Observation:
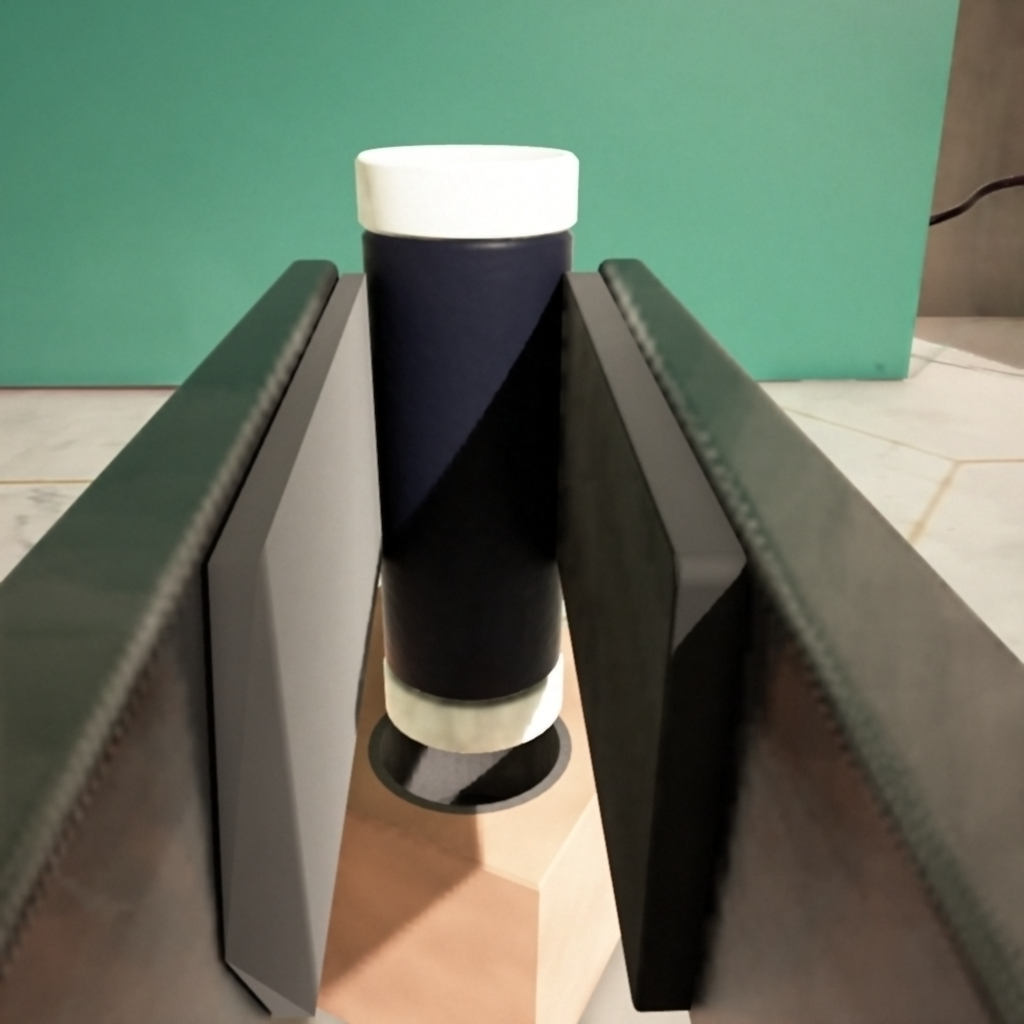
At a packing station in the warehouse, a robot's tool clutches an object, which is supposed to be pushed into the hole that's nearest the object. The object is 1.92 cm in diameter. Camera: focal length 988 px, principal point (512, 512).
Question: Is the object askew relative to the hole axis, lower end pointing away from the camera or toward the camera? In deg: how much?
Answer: Toward, 1 degree
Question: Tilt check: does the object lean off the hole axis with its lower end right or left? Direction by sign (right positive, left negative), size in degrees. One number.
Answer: 0
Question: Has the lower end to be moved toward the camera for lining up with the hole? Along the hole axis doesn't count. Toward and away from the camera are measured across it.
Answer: No
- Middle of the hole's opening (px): (470, 742)
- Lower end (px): (474, 700)
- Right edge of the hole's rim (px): (560, 741)
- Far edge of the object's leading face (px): (473, 653)
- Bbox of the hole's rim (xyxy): [380, 689, 560, 805]
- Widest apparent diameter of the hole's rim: 180 px
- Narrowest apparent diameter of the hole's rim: 115 px
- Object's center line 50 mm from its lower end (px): (468, 235)
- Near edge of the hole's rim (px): (470, 805)
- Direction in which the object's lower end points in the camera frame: [-0.01, 0.91, 0.41]
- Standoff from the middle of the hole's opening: 7.5 mm
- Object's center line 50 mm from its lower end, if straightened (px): (471, 237)
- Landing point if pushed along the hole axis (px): (474, 754)
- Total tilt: 1 degree
